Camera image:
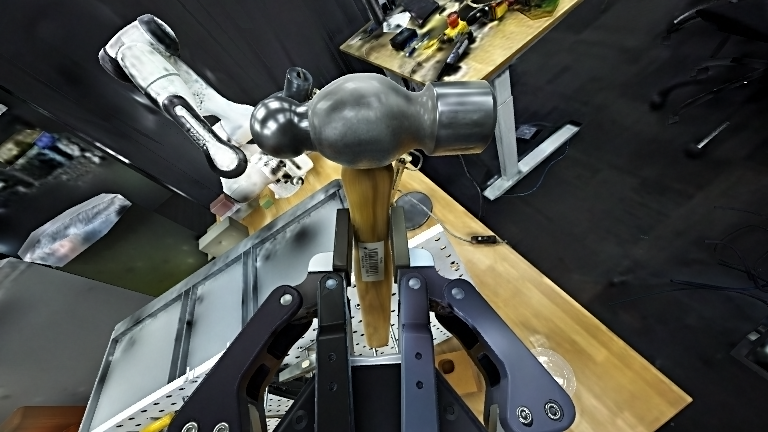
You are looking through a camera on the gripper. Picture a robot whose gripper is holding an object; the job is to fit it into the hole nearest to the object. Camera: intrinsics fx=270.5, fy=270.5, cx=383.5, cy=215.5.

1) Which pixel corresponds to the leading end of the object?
[377, 338]

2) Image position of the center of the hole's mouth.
[446, 366]

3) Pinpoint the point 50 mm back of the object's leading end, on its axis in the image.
[376, 326]

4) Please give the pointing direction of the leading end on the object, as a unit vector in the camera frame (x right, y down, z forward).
[0.00, 0.63, 0.78]

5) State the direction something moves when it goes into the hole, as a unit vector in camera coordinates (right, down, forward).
[0.43, 0.52, 0.74]

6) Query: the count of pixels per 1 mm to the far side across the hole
0.5

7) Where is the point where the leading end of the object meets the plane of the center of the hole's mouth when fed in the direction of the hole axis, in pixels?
[446, 366]

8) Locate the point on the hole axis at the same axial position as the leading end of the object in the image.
[377, 338]

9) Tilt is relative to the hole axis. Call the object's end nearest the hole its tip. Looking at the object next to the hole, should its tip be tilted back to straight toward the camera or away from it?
Its tip should be tilted back toward the camera.

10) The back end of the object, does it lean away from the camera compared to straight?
No

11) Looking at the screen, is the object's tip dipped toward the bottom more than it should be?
Yes

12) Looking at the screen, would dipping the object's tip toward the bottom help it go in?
No
